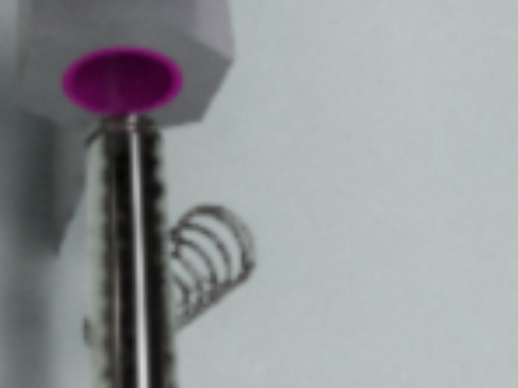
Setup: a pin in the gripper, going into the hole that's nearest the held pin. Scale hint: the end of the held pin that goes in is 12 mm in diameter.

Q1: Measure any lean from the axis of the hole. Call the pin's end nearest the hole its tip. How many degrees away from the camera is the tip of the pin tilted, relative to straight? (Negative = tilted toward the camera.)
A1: 5°
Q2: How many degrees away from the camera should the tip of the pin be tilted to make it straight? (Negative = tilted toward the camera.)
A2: -5°
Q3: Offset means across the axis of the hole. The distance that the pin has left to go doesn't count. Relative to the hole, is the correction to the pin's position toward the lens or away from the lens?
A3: Toward the lens
